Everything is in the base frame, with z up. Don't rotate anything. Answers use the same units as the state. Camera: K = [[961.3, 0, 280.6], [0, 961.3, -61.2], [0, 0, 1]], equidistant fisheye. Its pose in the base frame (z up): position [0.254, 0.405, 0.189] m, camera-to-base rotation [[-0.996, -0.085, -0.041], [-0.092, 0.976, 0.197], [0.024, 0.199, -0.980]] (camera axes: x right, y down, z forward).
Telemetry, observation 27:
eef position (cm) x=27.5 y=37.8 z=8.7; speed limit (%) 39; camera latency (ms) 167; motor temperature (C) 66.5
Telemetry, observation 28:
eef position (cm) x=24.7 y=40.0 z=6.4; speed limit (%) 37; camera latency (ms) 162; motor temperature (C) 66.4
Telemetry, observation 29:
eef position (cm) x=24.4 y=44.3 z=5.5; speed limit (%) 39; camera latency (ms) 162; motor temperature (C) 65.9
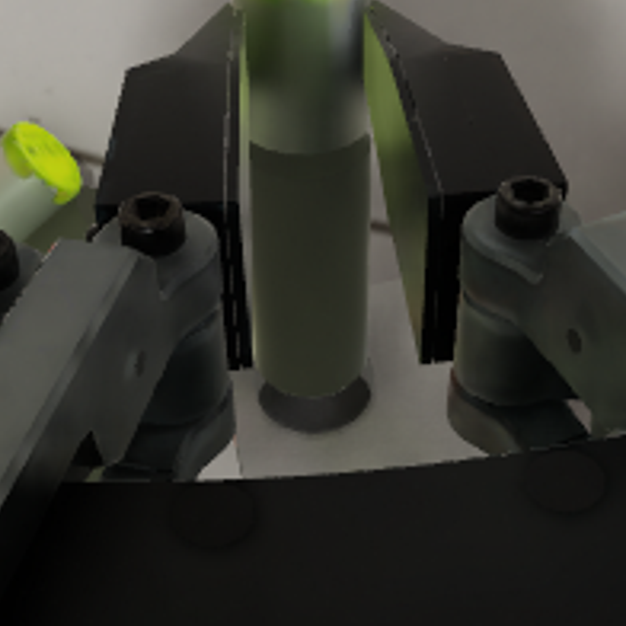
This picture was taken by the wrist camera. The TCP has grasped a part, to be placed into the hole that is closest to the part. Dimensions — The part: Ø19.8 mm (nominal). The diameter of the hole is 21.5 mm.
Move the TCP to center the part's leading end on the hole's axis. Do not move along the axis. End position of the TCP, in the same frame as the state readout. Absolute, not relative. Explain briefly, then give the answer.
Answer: Now at x=24.4 y=44.3 z=5.5
Move by x=0.0 y=0.1 z=0.1
x: 24.4 + 0.0 = 24.4
y: 44.3 + 0.1 = 44.4
z: 5.5 + 0.1 = 5.6
So: x=24.4 y=44.4 z=5.6
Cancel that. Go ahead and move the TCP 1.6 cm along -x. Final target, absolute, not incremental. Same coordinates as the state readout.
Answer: x=22.8 y=44.3 z=5.5
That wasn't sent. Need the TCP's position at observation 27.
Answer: x=27.5 y=37.8 z=8.7
